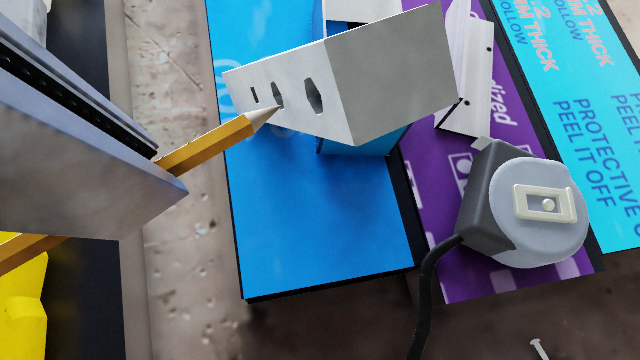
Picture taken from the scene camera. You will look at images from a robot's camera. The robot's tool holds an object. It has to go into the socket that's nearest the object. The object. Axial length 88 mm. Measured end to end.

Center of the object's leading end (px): (280, 105)
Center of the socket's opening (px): (277, 95)
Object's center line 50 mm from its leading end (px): (127, 190)
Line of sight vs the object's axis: 71°
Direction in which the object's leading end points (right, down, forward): [0.80, -0.52, 0.31]
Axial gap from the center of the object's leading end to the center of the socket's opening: 1.5 mm
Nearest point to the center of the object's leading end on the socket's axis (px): (272, 97)
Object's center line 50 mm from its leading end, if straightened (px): (116, 168)
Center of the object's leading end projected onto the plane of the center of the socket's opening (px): (285, 104)
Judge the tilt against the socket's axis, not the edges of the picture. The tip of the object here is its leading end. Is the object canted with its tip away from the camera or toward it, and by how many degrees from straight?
Tip away from the camera, 4°
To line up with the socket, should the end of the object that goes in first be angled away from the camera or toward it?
toward
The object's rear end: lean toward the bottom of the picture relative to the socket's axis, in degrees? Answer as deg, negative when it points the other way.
7
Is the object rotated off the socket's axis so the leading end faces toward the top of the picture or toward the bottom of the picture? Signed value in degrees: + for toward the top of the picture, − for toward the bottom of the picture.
7
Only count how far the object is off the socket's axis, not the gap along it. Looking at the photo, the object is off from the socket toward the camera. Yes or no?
Yes
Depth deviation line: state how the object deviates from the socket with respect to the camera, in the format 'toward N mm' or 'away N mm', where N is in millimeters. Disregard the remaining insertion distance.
toward 5.4 mm
